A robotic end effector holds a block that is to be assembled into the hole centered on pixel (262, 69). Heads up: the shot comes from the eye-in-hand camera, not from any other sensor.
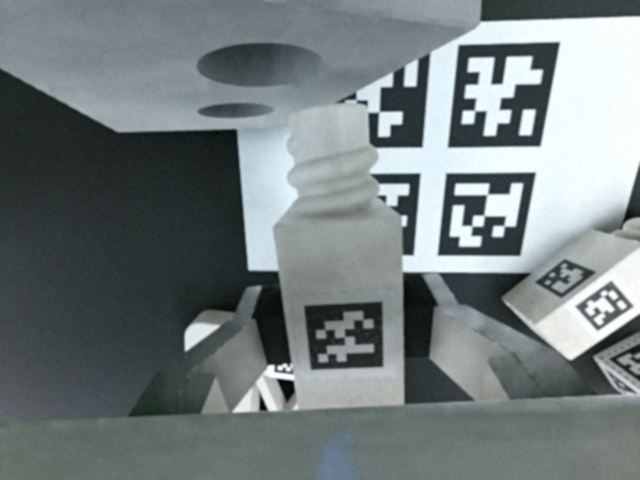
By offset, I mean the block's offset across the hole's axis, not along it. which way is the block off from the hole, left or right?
right

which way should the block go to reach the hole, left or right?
left

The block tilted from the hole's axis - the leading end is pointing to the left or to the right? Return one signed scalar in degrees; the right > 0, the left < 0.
-1

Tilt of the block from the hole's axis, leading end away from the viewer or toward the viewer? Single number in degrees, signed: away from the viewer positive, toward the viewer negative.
-1

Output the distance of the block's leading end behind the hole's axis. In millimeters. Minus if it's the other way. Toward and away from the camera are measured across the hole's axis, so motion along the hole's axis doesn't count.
+9

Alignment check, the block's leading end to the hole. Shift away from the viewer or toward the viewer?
Toward

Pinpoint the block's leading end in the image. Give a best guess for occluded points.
(327, 111)

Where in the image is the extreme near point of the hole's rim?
(251, 43)

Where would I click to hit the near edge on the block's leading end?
(331, 103)

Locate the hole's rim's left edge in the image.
(200, 73)

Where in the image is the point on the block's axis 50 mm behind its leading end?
(341, 289)

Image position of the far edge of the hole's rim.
(270, 86)

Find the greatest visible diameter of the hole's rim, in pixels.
128 px

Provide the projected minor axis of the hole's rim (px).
44 px

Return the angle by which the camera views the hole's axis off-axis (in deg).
73°

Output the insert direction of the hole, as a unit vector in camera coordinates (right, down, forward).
[-0.08, -0.96, -0.26]

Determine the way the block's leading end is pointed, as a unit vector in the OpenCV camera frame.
[-0.09, -0.96, -0.27]

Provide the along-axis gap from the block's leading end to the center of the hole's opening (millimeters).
8 mm

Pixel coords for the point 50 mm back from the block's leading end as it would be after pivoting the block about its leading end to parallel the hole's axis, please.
(339, 291)

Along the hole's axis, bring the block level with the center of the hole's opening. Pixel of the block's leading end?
(325, 77)
